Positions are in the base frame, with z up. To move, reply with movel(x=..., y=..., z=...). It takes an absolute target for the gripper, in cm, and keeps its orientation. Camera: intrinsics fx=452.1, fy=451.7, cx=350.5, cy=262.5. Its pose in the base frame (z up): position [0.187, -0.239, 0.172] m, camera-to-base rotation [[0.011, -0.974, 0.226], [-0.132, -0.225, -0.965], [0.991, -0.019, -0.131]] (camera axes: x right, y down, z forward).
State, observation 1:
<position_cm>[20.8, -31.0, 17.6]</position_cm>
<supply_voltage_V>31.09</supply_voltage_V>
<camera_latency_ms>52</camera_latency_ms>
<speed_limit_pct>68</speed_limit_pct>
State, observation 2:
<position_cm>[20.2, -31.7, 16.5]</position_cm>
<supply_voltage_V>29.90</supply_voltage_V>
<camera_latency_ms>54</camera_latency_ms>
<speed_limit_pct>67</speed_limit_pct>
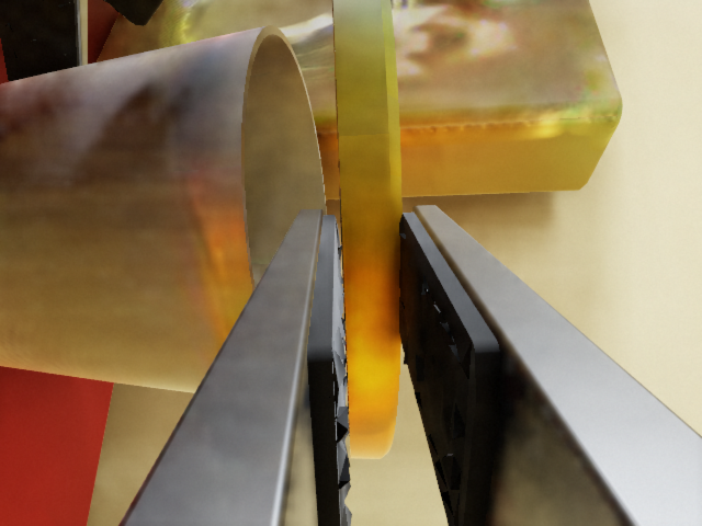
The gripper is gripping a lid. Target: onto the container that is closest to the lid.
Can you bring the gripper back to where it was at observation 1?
movel(x=20.8, y=-31.0, z=17.6)
